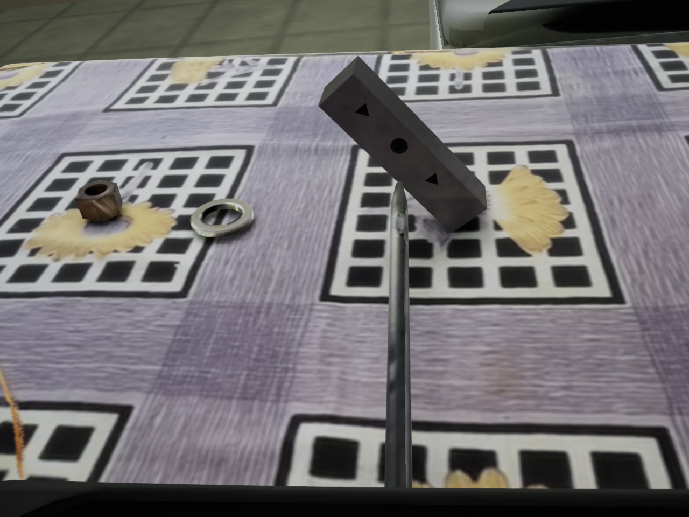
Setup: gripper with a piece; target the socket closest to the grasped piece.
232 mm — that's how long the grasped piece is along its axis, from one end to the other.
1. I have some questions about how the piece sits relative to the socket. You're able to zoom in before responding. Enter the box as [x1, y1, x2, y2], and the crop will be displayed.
[330, 120, 440, 230]
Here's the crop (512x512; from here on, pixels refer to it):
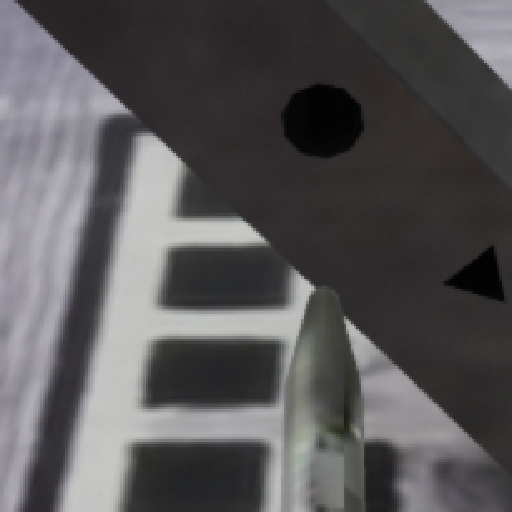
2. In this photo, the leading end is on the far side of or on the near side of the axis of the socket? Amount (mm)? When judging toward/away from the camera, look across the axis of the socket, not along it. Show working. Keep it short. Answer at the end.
Leading end at [323, 299], socket at [322, 121]
Gap along the axis ≈ 26.1 mm
Pushed straight in, it lands at [340, 148]
Its miss has a component of 25.1 px to the far side
Scale that way ≈ 10.06 px/mm
Offset = 25.1 / 10.06 = 2.5 mm
=> 2.5 mm to the far side
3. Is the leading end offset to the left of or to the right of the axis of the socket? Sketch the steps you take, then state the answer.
Leading end at [323, 299], socket at [322, 121]
Gap along the axis ≈ 26.1 mm
Pushed straight in, it lands at [340, 148]
Its miss has a component of 20.3 px right
Scale that way ≈ 11.24 px/mm
Offset = 20.3 / 11.24 = 1.8 mm
=> right
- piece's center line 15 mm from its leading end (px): [320, 397]
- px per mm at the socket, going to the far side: 10.1
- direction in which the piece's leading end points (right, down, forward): [0.08, -0.60, 0.79]
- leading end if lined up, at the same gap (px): [304, 271]
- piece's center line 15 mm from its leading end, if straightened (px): [313, 397]
